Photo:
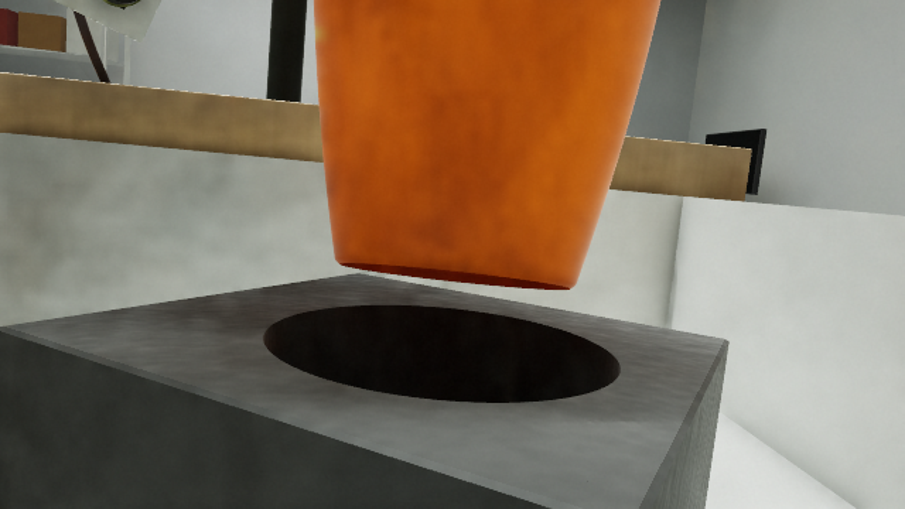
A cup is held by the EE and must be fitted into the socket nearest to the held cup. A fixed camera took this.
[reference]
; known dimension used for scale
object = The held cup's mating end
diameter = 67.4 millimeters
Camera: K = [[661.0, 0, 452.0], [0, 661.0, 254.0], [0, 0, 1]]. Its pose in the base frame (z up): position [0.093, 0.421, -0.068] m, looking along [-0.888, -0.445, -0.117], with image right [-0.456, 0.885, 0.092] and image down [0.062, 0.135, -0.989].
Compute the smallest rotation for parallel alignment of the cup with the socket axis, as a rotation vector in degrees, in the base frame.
[-4, 10, 0]
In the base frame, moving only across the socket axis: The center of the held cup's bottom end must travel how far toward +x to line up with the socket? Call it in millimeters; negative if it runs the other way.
3.3
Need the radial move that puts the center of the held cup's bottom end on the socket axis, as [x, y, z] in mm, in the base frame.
[3.3, 0.3, 0.0]
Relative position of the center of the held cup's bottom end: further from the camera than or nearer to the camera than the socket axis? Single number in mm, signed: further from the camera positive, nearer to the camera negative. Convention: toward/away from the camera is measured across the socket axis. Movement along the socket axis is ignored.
3.1
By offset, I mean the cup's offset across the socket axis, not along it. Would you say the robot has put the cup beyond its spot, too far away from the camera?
Yes
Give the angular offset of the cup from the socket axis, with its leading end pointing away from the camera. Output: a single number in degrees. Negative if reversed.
-11
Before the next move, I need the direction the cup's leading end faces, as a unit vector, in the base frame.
[0.18, 0.08, -0.98]
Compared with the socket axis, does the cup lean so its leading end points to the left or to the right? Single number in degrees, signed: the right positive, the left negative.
-1
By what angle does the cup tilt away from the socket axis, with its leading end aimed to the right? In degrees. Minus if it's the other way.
-1
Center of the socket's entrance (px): x=443, y=341
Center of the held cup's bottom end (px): x=454, y=277
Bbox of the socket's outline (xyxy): [263, 305, 620, 402]
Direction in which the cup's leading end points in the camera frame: [-0.10, 0.99, -0.08]
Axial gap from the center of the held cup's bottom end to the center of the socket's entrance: 13.3 mm
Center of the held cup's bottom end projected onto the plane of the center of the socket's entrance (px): x=448, y=338
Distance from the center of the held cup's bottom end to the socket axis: 3.3 mm
